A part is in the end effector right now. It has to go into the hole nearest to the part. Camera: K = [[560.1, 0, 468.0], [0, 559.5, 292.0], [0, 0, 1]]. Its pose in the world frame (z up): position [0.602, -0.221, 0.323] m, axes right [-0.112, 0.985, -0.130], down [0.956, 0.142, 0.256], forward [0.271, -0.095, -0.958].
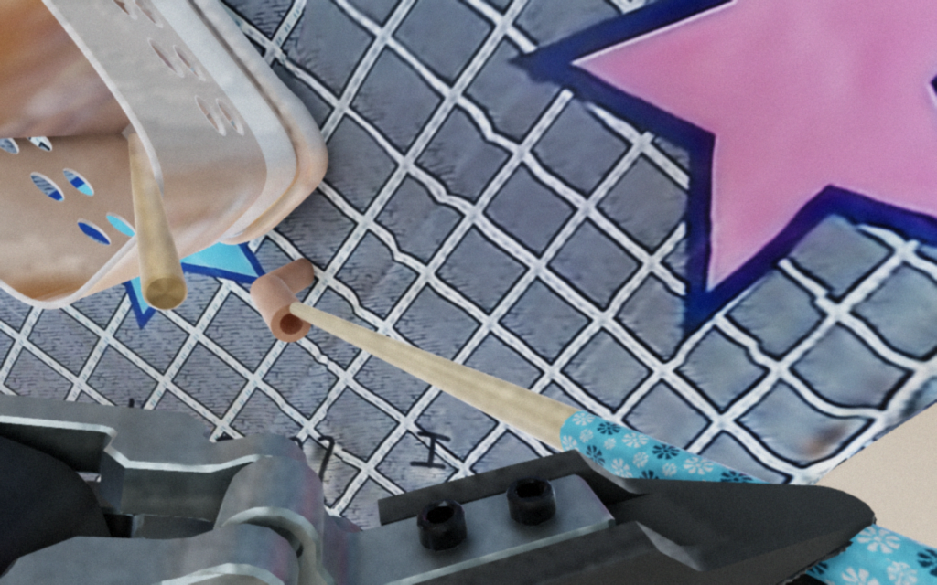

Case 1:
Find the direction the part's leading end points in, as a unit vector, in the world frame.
[0.16, -0.67, -0.73]
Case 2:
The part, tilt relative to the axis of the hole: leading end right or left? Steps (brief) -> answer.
Leading end at (295, 308)
50 mm back along its center line: (344, 329)
If it were straight, that would be at (331, 353)
The difference has a component of 15.7 px right
At about 2.9 px/mm, that's 15.7 / 2.9 = 5.4 mm
Its tail end leans asin(5.4 / 50) = 6° that way, so its leading end points left
Answer: left
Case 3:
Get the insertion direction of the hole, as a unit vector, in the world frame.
[0.00, -0.61, -0.79]
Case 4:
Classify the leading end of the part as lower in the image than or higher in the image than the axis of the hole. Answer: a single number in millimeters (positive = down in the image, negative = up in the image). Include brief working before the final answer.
Leading end at (295, 308), hole at (291, 323)
Gap along the axis ≈ 0.9 mm
Pushed straight in, it lands at (295, 307)
Its miss has a component of 15.4 px up in the image
Scale that way ≈ 2.23 px/mm
Offset = 15.4 / 2.23 = 6.9 mm
Answer: -6.9
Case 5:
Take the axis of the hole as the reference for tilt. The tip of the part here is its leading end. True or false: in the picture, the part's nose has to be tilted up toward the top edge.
True
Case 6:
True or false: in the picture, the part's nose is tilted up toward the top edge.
False
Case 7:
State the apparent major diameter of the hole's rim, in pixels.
24
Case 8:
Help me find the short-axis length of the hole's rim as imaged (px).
21
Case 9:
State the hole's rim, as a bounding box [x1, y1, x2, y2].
[279, 312, 303, 334]
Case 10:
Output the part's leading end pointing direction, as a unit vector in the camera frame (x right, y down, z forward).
[-0.58, -0.13, 0.80]
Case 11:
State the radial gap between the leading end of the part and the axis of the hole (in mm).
7.3
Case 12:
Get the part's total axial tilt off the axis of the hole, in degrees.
11
